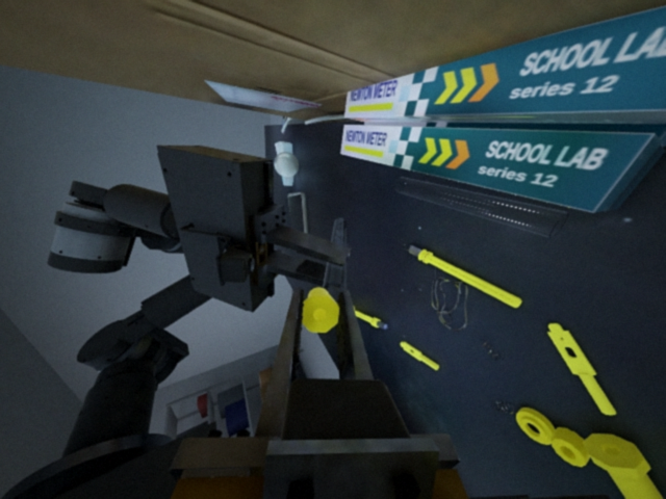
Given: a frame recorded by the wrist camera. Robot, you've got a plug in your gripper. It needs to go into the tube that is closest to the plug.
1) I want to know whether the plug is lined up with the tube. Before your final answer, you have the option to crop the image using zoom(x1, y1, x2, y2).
zoom(270, 240, 380, 350)
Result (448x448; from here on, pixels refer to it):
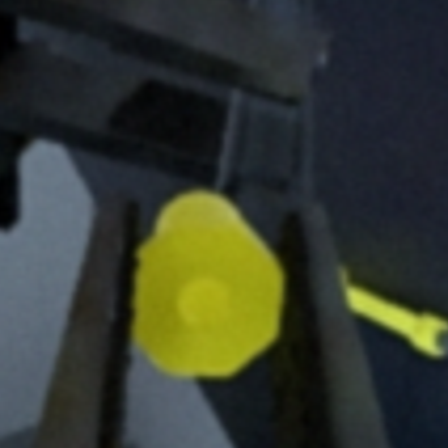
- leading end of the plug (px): (199, 233)
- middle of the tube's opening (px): (262, 215)
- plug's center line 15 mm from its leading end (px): (201, 266)
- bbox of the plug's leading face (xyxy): [155, 191, 242, 274]
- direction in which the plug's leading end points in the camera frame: [-0.10, -0.13, 0.99]
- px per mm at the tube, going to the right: 5.3
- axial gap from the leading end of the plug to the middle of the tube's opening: 6 mm
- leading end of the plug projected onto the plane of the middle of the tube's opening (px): (203, 211)
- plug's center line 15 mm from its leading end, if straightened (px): (187, 295)
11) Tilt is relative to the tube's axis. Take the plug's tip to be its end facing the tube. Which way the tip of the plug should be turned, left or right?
It should be turned to the right.
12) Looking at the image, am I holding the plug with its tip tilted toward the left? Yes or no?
Yes
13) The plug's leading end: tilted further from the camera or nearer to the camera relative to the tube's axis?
further
